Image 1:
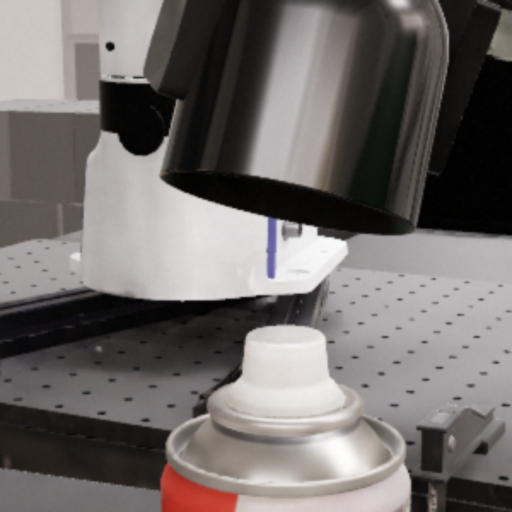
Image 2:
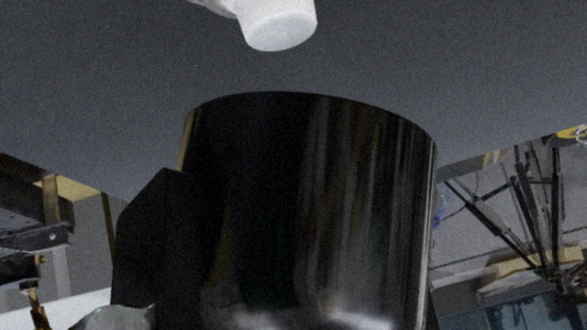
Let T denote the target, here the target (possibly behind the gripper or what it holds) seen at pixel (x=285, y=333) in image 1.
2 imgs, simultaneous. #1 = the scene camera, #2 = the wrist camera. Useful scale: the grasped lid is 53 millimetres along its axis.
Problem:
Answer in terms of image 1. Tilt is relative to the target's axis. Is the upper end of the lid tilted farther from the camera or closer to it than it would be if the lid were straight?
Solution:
farther
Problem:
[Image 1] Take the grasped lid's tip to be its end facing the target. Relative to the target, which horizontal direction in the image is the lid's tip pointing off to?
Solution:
Left
